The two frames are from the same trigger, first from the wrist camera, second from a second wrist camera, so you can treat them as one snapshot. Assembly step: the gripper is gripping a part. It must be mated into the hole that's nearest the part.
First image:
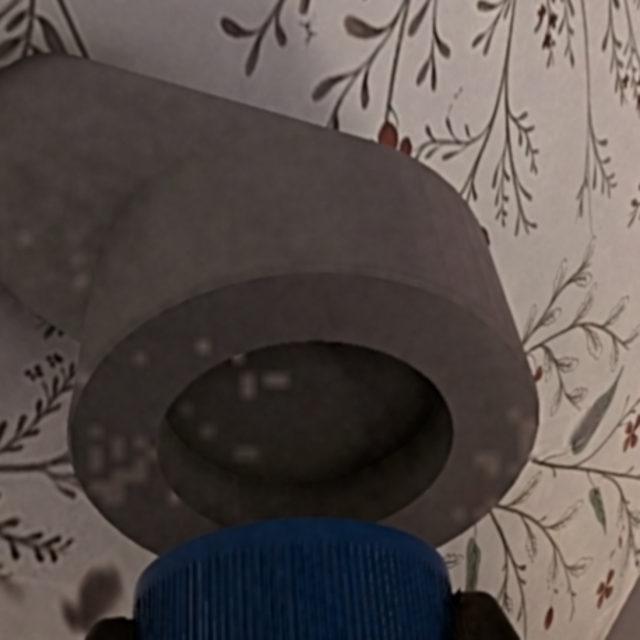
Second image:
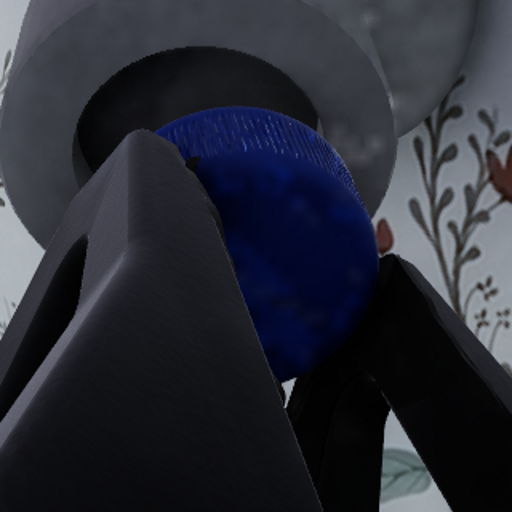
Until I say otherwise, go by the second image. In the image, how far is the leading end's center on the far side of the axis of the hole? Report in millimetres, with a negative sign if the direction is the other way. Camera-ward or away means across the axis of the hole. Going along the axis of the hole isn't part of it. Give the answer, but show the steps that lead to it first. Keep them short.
The second image: leading end at x=229, y=226, hole at x=199, y=158
The first image: leading end at x=292, y=590, hole at x=305, y=447
Let g be the gap along the axis, d the offset away from the second image's camera, and s the offset to the right in the second image
s ≈ 3.1 mm
In the second image it looks 8.0 mm out along the axis: 0.55 g + 0.83 d - 0.02 s = 8.0
In the first image it looks 12.8 mm out along the axis: 0.78 g - 0.5 d + 0.36 s = 12.8
Solving: g = 14.9 mm, d = -0.1 mm
=> -0.1

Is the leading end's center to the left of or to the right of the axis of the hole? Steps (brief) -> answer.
Leading end at x=229, y=226, hole at x=199, y=158
Gap along the axis ≈ 14.8 mm
Pushed straight in, it lands at x=223, y=155
Its miss has a component of 24.5 px right
Scale that way ≈ 7.87 px/mm
Offset = 24.5 / 7.87 = 3.1 mm
=> Right

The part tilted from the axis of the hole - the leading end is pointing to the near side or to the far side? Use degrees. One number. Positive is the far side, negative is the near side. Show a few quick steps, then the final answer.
Leading end at x=229, y=226
10 mm back along its center line: x=242, y=271
If it were straight, that would be at x=233, y=283
The difference has a component of 9.7 px to the near side
At about 7.2 px/mm, that's 9.7 / 7.2 = 1.3 mm
Its tail end leans asin(1.3 / 10) = 7° that way, so its leading end points to the far side
=> +7

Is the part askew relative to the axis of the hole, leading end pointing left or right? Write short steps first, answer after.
Leading end at x=229, y=226
10 mm back along its center line: x=242, y=271
If it were straight, that would be at x=233, y=283
The difference has a component of 9.6 px right
At about 9.33 px/mm, that's 9.6 / 9.33 = 1.0 mm
Its tail end leans asin(1.0 / 10) = 6° that way, so its leading end points left
=> Left
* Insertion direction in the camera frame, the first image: [-0.05, -0.53, 0.85]
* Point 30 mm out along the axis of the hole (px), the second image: x=206, y=319
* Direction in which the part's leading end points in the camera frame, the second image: [-0.15, -0.40, 0.90]
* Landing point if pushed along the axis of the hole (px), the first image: x=284, y=461

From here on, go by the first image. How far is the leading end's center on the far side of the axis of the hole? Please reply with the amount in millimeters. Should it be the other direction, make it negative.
+2.0

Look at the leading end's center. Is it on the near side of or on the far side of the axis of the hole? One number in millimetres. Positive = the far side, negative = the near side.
+2.0

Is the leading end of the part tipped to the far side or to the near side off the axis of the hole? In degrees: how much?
Near side, 10 degrees
